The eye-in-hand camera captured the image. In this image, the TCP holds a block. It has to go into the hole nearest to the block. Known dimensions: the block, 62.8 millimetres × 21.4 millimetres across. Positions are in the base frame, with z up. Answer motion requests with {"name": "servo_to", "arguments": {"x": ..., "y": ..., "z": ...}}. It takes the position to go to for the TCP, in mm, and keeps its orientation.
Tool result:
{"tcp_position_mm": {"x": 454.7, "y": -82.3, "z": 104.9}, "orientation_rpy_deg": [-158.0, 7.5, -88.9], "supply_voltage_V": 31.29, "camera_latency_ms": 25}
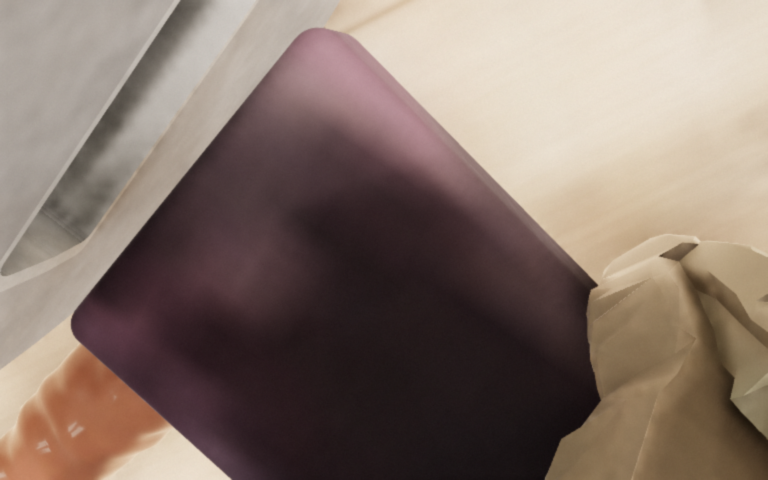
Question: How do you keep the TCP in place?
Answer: {"name": "servo_to", "arguments": {"x": 454.7, "y": -82.3, "z": 104.9}}
